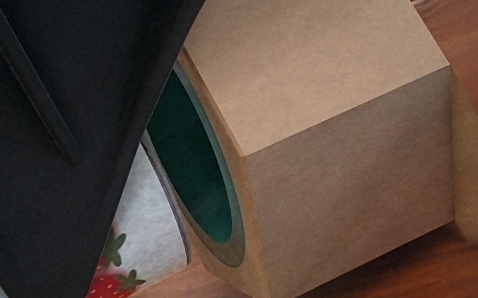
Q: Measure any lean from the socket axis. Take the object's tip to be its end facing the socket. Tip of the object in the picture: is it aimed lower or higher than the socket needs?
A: higher
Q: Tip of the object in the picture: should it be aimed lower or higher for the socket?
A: lower
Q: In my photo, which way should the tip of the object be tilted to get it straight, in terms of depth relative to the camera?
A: Away from the camera
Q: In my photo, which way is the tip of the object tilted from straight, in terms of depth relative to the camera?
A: Toward the camera
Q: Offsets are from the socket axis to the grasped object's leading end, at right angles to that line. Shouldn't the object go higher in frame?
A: Yes
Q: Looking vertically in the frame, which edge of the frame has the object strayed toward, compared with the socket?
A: The bottom edge
